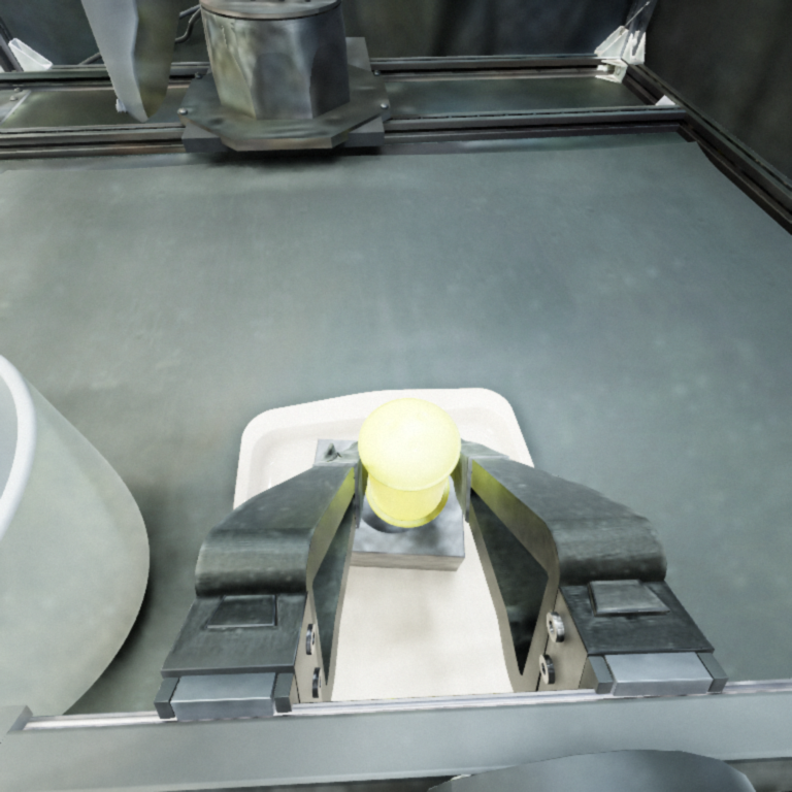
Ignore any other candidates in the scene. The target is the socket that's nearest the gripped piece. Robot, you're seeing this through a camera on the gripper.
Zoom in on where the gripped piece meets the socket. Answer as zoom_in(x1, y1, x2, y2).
zoom_in(280, 350, 500, 570)
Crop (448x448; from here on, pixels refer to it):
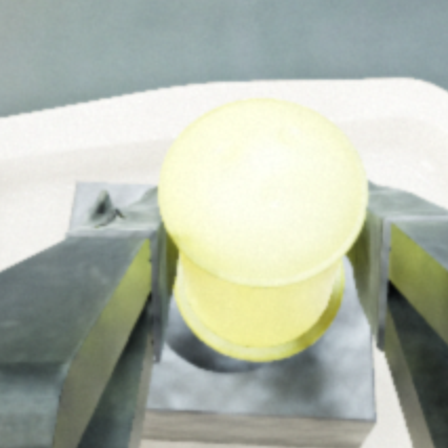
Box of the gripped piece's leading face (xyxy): [172, 198, 343, 362]
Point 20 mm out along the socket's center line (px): (231, 253)
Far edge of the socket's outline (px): (235, 217)
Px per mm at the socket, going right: 4.6
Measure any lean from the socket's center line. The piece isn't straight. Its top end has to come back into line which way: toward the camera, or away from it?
away
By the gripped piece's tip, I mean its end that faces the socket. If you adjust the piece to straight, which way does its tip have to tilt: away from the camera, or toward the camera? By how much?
Toward the camera, 2.3 degrees
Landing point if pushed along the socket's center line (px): (255, 301)
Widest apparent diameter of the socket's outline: 163 px
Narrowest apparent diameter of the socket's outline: 155 px
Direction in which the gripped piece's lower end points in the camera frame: [0.00, 0.53, 0.85]
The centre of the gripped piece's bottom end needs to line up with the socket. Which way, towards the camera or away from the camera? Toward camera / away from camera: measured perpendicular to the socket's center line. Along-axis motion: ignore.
Away
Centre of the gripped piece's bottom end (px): (258, 275)
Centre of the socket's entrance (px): (230, 291)
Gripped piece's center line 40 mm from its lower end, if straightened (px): (268, 180)
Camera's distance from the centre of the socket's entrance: 18.5 cm
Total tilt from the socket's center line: 2.5°
